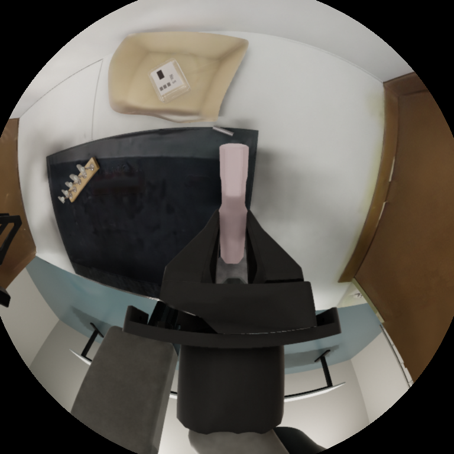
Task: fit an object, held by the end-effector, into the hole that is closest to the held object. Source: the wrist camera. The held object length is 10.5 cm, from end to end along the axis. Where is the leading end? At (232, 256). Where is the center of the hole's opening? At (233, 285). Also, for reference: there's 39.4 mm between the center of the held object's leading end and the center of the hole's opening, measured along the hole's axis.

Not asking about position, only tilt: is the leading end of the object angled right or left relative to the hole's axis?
left

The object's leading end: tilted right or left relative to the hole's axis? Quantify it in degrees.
2° left

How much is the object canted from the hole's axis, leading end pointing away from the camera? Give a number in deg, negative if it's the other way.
13

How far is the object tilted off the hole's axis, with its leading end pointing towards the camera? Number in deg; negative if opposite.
-13

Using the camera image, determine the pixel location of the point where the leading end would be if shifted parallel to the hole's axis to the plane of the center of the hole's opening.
(233, 285)

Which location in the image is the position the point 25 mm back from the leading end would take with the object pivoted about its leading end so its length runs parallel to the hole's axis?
(231, 234)
